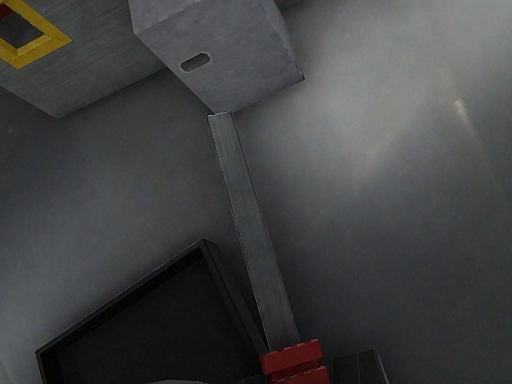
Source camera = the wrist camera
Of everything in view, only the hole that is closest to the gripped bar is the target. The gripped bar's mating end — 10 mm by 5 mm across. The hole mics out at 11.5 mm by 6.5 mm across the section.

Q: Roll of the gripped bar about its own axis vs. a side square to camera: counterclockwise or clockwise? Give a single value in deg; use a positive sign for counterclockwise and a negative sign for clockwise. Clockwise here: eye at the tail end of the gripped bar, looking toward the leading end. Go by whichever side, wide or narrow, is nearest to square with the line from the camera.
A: -6
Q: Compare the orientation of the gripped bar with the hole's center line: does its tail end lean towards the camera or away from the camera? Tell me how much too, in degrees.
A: away, 7°
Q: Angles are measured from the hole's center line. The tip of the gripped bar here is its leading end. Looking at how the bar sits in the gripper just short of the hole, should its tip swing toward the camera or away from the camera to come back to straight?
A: Its tip should swing 7° away from the camera.
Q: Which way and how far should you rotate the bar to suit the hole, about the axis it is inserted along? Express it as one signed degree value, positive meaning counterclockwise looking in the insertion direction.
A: +23°
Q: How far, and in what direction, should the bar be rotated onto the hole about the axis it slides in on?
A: 23 degrees counterclockwise
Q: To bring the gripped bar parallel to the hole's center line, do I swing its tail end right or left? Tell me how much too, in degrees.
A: left, 2°
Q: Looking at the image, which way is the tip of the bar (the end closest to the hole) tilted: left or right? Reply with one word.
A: left
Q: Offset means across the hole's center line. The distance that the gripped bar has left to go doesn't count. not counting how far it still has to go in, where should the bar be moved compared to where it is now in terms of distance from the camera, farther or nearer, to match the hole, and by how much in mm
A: nearer, 3 mm
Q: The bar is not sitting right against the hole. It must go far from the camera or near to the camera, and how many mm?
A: Near to the camera, by 3 mm.
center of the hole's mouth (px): [195, 62]
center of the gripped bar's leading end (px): [218, 114]
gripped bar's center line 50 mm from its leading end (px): [255, 241]
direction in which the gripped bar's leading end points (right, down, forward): [-0.27, -0.91, 0.30]
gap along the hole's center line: 24 mm
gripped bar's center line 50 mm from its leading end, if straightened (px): [249, 238]
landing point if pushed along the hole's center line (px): [206, 64]
